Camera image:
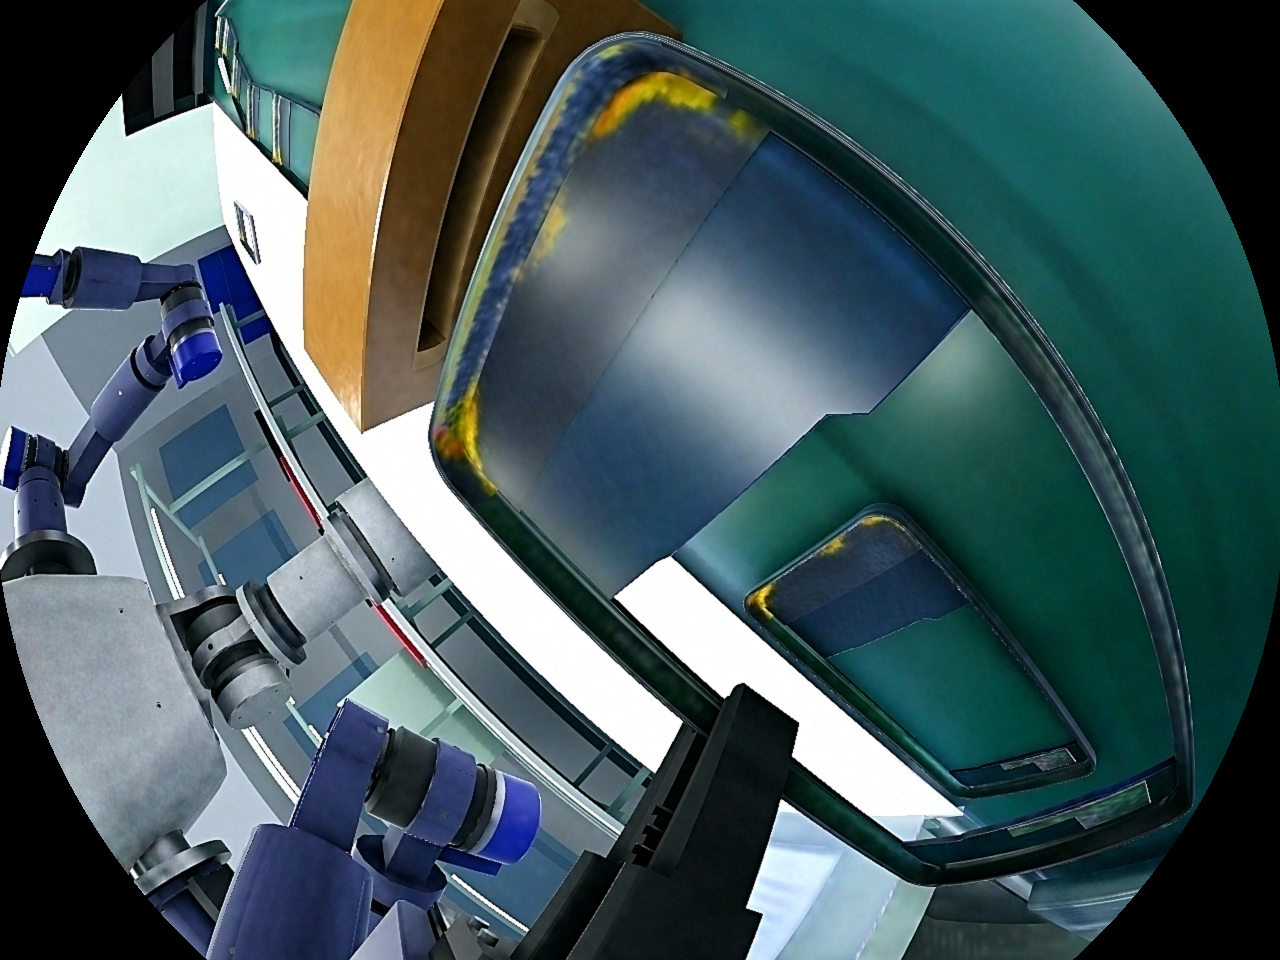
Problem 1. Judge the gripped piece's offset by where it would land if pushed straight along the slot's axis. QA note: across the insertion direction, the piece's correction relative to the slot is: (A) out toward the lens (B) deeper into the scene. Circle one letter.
B

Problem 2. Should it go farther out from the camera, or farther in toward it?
Farther out from the camera, 15.9 mm.

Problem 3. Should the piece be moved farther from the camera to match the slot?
Yes

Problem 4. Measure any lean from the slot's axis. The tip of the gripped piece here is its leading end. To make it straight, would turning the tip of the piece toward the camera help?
No

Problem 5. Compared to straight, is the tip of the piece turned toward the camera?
Yes

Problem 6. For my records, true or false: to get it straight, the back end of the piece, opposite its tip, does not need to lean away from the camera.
True

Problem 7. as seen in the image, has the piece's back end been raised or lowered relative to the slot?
it's been lowered.

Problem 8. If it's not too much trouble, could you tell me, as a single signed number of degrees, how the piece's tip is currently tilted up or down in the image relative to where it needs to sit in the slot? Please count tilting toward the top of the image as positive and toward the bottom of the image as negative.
+3°

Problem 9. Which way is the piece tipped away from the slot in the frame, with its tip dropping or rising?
rising
